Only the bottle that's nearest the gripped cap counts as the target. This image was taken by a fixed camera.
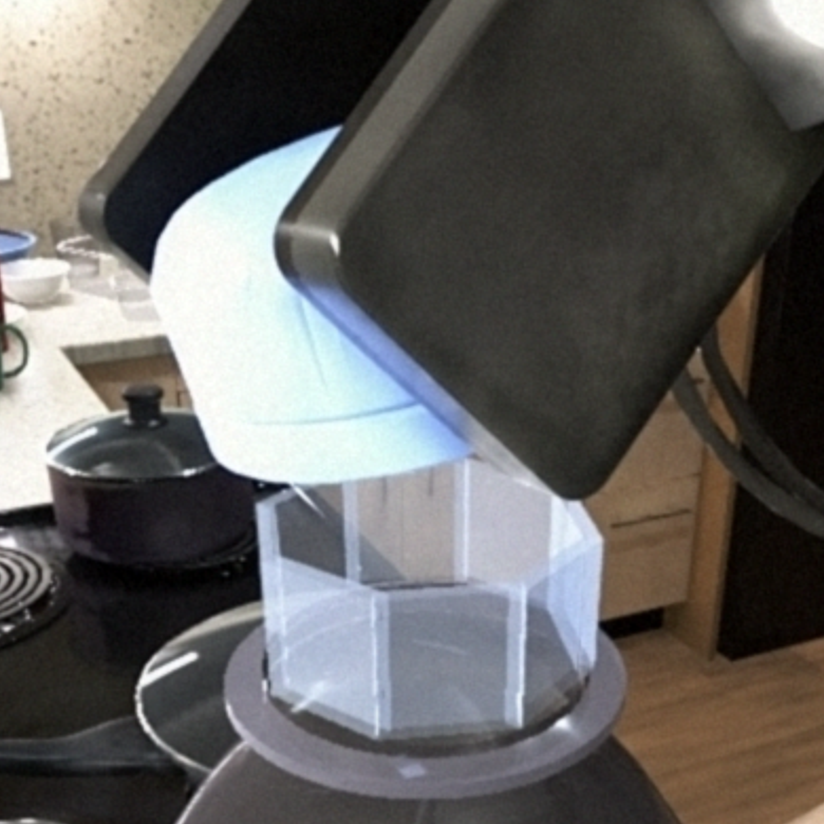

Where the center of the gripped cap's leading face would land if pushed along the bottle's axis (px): (436, 539)
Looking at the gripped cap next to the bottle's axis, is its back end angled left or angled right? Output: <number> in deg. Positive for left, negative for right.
16
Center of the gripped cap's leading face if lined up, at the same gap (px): (422, 357)
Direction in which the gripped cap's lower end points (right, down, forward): [0.26, 0.81, 0.53]
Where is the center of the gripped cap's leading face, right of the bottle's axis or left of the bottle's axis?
Right
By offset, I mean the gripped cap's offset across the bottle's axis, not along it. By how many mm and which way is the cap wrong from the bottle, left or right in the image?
0.9 mm right
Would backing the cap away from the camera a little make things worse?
No
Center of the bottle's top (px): (424, 520)
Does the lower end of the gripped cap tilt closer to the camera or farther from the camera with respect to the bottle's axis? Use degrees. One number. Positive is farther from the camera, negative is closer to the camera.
3
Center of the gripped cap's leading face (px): (436, 372)
